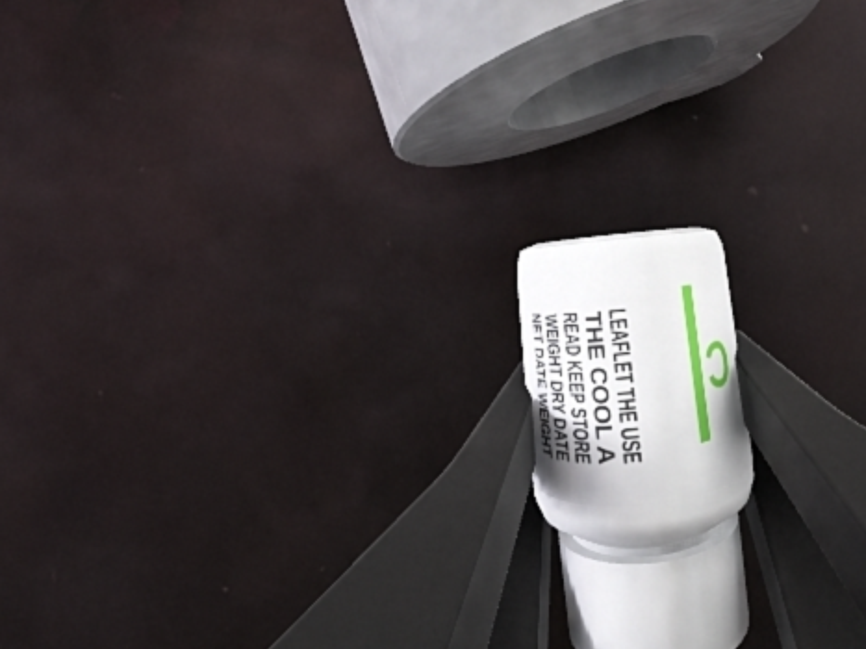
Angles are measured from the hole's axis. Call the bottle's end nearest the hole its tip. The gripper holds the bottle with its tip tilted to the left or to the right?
The tip is tilted to the right.
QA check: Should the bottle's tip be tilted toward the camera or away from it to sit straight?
The tip should be tilted 2.1° toward the camera.
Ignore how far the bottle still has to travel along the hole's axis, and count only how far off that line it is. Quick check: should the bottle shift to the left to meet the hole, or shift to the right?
It should shift to the right.
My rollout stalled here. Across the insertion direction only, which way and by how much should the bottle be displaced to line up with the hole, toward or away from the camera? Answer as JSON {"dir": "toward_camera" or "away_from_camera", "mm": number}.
{"dir": "away_from_camera", "mm": 5}
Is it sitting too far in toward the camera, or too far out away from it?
Too far in toward the camera
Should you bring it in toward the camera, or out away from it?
Out away from it
